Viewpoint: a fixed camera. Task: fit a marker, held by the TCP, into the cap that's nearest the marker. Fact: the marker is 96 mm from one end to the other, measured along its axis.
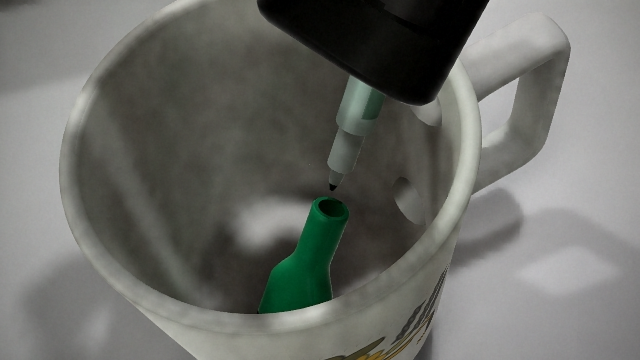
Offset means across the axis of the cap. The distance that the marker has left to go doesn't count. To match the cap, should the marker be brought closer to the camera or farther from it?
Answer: Closer
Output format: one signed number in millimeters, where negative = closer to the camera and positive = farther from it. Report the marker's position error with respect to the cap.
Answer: 4
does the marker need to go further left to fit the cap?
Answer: no
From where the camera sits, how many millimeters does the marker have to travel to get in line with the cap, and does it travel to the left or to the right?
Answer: 2 mm, to the right
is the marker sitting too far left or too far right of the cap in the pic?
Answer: too far left
